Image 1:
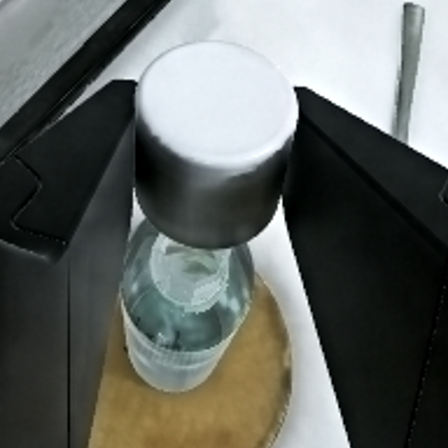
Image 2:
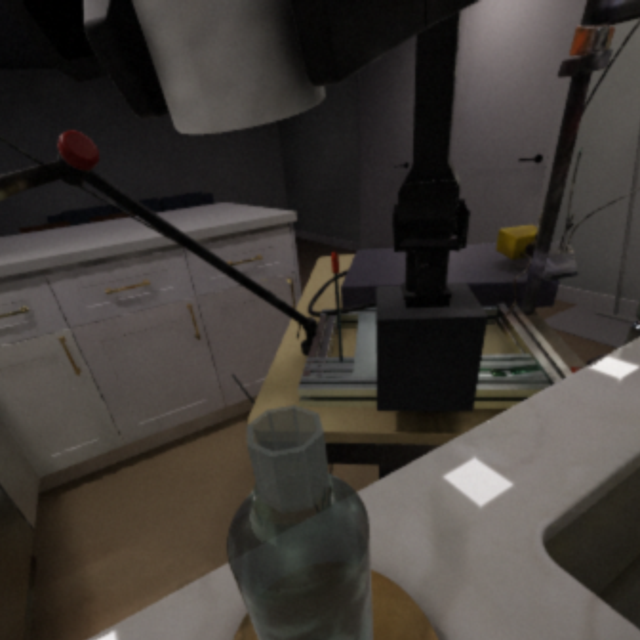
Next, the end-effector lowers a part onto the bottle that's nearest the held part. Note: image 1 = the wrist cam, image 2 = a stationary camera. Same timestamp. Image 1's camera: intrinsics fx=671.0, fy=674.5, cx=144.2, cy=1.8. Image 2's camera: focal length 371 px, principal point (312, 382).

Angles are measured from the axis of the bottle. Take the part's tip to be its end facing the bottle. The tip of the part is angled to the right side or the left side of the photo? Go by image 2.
It is angled to the right side.

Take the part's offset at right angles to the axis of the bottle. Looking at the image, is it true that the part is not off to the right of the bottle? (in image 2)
No

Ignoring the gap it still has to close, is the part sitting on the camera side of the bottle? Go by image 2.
No

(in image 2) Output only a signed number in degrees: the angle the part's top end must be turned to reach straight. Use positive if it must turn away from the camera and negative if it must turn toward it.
13.1

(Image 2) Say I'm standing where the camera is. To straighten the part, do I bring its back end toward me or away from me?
Away
